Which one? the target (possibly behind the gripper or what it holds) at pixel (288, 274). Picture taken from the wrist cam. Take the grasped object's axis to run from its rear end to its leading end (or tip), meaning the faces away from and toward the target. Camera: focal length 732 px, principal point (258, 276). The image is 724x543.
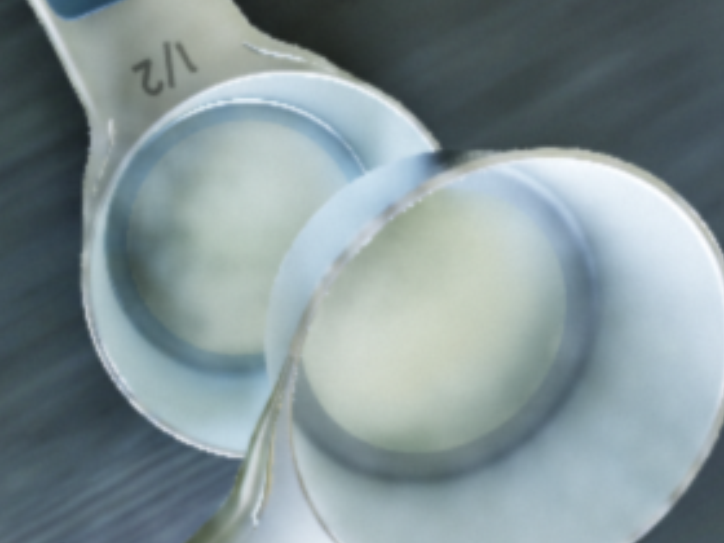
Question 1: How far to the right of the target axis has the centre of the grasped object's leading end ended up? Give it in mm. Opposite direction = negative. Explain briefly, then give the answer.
Leading end at (434, 325), target at (288, 274)
Gap along the axis ≈ 25.9 mm
Pushed straight in, it lands at (370, 285)
Its miss has a component of 83.0 px to the right
Scale that way ≈ 5.19 px/mm
Offset = 83.0 / 5.19 = 16.0 mm
Final answer: 16.0
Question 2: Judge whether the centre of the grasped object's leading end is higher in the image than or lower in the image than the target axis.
lower
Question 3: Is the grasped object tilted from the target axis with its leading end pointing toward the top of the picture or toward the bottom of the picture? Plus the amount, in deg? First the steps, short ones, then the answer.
Leading end at (434, 325)
20 mm back along its center line: (497, 377)
If it were straight, that would be at (507, 370)
The difference has a component of 6.1 px toward the bottom of the picture
At about 7.44 px/mm, that's 6.1 / 7.44 = 0.8 mm
Its rear end leans asin(0.8 / 20) = 2° that way, so its leading end points toward the top of the picture
Final answer: up, 2 deg
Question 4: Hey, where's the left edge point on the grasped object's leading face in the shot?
(263, 333)
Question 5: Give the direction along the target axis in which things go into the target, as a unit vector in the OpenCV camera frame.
[-0.23, -0.22, 0.95]
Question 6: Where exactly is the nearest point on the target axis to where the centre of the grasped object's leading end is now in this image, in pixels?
(336, 313)
